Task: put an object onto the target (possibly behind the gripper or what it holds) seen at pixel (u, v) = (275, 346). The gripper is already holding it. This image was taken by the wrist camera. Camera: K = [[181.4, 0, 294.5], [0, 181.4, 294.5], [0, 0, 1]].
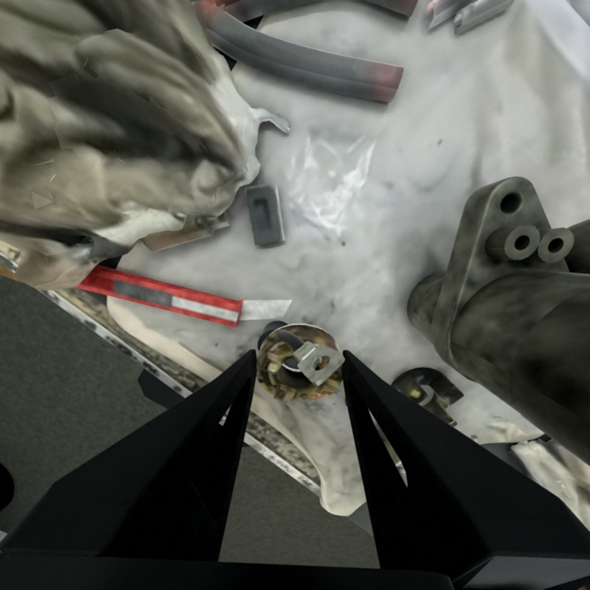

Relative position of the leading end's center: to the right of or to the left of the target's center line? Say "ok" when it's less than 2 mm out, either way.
right
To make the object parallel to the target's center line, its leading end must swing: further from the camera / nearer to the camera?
further
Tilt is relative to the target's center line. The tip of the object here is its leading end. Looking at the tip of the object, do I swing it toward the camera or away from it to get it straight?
Away
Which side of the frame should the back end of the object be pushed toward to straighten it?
Left
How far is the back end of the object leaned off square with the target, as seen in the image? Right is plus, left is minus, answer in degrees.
2°
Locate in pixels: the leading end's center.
[299, 355]
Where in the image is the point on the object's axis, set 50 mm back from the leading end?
[300, 441]
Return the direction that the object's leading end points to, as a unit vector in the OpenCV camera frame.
[0.01, -0.45, 0.89]
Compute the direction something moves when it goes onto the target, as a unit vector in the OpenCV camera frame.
[0.02, -0.24, 0.97]
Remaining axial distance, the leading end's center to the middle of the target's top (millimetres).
8 mm
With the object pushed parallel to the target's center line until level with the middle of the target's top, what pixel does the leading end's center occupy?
[299, 348]
